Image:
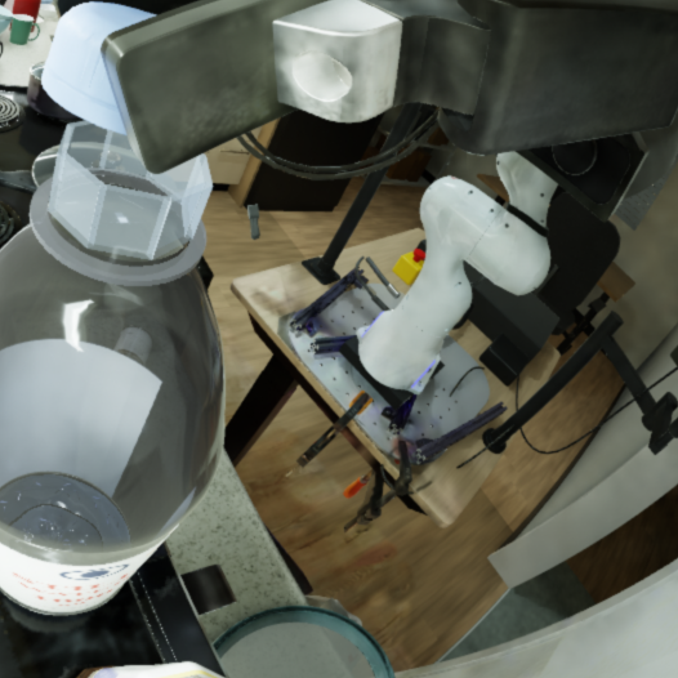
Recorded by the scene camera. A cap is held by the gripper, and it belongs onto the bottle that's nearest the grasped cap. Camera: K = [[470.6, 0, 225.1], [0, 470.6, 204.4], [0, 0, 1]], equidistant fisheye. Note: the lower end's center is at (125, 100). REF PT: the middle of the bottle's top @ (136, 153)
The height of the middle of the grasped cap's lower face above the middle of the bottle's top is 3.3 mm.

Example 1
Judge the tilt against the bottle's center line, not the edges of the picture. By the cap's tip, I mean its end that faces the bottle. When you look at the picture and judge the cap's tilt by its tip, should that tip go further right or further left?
The tip should go further right.

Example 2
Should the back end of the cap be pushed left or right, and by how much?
Left, 4°

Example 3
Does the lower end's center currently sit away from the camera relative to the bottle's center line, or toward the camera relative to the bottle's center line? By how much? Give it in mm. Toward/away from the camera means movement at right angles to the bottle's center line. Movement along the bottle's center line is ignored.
Away, 13.2 mm

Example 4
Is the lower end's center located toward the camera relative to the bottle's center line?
No

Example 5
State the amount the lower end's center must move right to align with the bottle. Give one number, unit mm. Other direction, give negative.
+4.3

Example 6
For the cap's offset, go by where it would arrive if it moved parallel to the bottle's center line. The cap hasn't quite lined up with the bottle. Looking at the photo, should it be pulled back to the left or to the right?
It should be pulled back to the right.

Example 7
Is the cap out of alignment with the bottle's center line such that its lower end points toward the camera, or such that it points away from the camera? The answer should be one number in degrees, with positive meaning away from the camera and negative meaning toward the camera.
-2

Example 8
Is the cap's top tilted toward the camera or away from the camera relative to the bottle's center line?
Away

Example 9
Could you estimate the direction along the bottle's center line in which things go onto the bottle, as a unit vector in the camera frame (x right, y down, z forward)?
[-0.33, 0.81, 0.49]

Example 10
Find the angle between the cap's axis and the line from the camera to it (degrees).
70°

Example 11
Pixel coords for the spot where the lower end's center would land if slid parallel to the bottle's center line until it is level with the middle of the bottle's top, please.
(121, 116)
